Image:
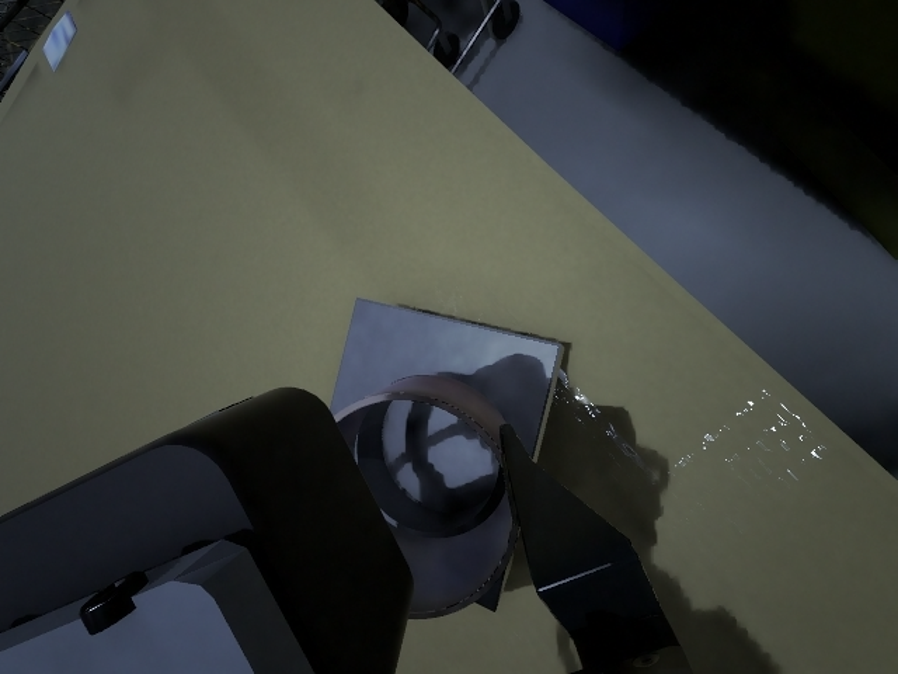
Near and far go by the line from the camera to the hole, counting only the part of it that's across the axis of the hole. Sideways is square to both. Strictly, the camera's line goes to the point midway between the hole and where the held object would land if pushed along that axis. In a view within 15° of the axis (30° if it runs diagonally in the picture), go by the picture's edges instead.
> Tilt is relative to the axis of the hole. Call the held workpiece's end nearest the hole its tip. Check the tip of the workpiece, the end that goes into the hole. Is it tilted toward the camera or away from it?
Away from it
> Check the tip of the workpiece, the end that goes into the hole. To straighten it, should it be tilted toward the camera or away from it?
Toward the camera
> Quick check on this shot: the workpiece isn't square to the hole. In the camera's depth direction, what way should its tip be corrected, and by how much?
Toward the camera, 5°
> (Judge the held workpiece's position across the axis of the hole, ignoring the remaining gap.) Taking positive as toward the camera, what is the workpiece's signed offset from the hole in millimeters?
+10 mm
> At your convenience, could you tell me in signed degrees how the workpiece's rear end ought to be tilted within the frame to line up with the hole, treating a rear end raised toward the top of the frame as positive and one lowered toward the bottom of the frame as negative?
+10°
